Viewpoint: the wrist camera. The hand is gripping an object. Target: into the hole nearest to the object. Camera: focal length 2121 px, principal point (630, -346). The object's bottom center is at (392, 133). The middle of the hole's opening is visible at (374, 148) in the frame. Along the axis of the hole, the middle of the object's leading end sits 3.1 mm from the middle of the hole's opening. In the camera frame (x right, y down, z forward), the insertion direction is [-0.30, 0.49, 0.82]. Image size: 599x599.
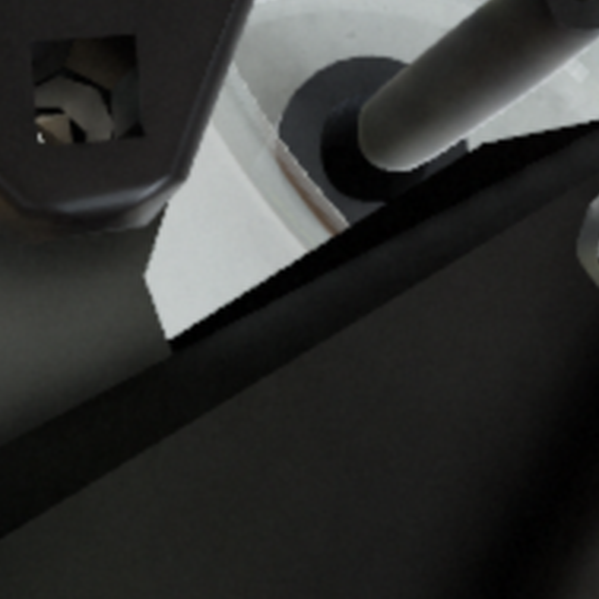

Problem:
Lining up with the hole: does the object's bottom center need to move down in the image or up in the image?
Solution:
Down
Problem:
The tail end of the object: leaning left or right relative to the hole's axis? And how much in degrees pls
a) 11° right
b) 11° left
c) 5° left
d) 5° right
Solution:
d
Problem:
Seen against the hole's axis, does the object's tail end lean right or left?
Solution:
Right
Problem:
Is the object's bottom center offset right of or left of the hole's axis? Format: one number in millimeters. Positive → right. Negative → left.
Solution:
2.0
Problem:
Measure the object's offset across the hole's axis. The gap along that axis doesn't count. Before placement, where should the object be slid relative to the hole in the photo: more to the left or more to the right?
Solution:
It should be slid more to the left.
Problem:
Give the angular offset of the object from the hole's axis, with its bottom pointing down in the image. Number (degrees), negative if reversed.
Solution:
-4
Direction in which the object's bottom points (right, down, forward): [-0.39, 0.41, 0.83]
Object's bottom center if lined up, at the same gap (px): (378, 141)
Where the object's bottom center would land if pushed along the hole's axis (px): (388, 139)
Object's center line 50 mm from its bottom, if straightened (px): (473, 18)
